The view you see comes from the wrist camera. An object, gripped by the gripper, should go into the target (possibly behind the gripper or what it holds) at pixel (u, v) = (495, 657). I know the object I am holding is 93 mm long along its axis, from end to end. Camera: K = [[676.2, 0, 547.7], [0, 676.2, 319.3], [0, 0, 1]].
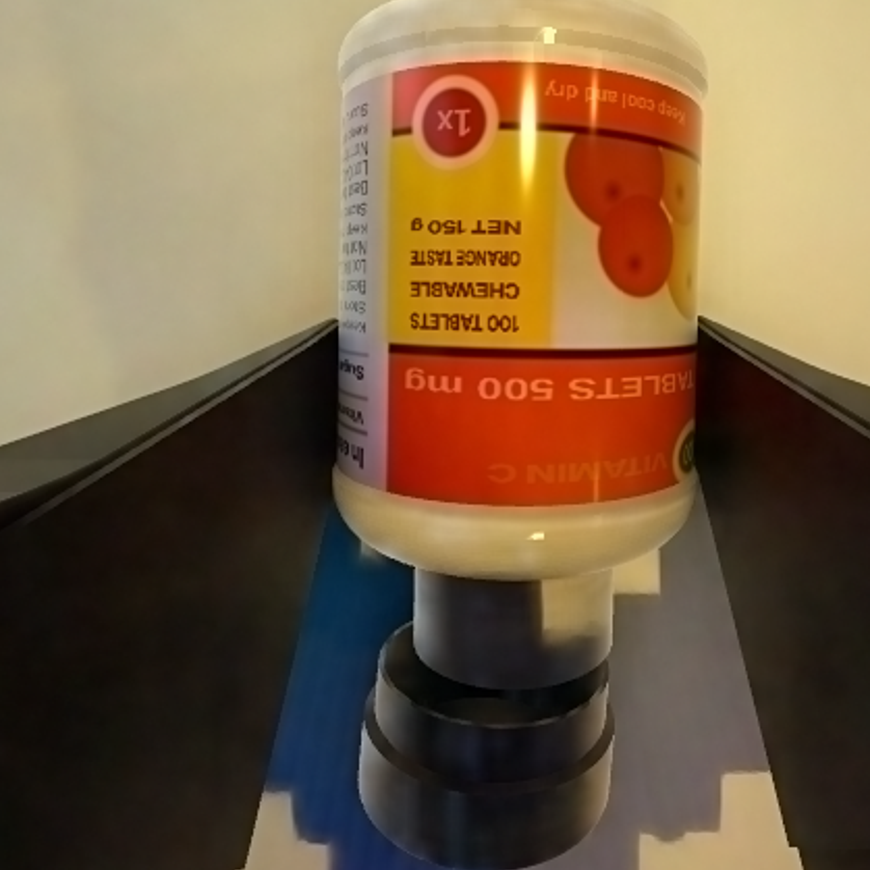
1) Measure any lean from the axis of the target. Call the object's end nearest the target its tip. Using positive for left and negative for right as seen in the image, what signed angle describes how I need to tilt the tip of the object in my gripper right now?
4°
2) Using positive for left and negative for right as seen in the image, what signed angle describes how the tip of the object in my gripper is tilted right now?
-4°
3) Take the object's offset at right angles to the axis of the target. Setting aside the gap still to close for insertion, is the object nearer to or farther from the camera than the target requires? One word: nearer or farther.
farther
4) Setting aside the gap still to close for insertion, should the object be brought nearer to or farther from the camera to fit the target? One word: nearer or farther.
nearer
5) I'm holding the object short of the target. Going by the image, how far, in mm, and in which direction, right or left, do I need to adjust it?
2.6 mm, left
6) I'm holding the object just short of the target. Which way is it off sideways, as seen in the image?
Right.
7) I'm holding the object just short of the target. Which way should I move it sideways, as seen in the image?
Left.
